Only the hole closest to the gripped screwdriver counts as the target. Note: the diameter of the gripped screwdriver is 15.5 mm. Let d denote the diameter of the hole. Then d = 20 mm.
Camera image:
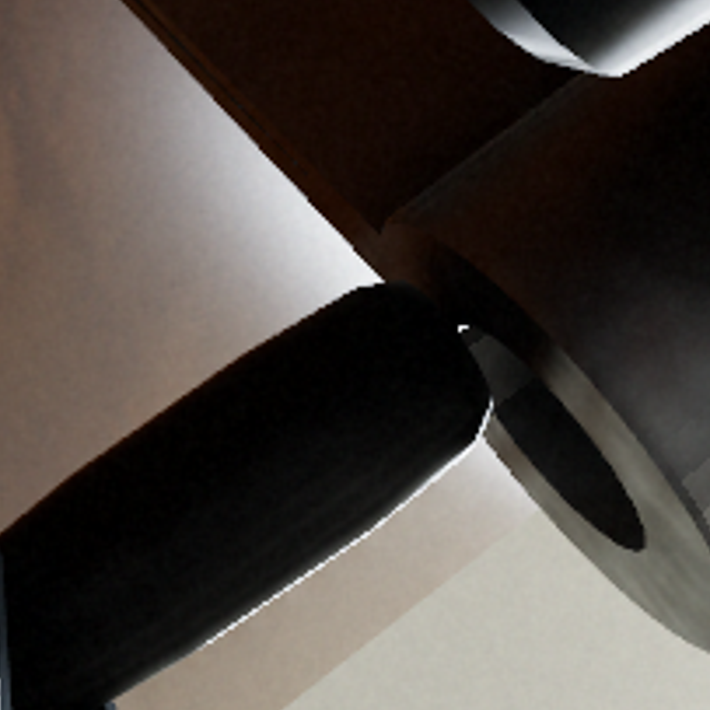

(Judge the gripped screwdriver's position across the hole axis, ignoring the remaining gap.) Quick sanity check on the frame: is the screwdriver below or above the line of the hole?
Above
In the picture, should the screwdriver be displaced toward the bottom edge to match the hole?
Yes
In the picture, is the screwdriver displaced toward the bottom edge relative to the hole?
No
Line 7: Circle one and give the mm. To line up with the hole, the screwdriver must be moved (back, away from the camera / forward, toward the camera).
Forward, toward the camera, 1.8 mm
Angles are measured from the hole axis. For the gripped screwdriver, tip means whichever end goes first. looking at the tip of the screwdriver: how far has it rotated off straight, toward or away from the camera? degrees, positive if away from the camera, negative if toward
+2°
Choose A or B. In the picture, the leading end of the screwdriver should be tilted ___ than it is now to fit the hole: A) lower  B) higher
B
